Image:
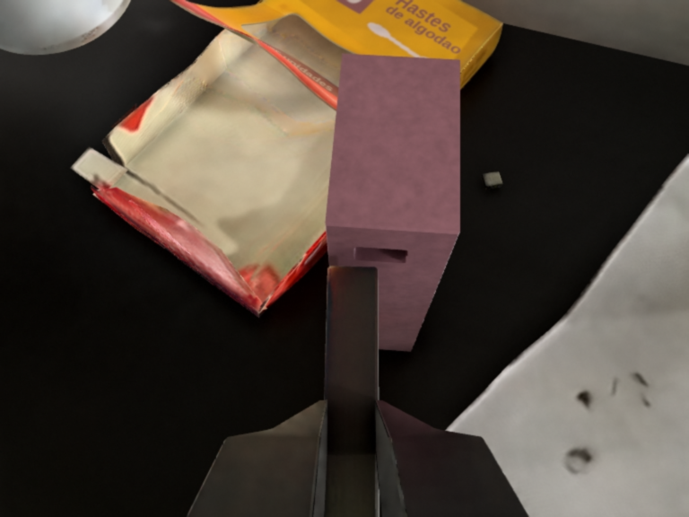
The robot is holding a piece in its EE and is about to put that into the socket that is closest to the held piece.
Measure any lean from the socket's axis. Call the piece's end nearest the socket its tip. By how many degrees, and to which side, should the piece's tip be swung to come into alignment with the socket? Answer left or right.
3.5 degrees, right
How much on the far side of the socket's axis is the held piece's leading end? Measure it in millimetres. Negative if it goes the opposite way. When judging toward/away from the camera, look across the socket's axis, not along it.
-0.2
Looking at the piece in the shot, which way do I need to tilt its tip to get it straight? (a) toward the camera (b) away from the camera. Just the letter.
b
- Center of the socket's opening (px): (380,255)
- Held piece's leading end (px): (352,269)
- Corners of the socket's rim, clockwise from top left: (354,246), (409,250), (406,263), (354,259)
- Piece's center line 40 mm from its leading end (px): (350,479)
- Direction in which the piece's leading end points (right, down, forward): [0.02, -0.94, 0.33]
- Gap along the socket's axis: 3.7 mm
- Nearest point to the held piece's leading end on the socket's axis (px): (379,272)
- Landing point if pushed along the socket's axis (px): (353,253)
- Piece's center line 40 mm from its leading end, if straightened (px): (336,478)
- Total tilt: 4.7°
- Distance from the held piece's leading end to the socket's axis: 5.6 mm
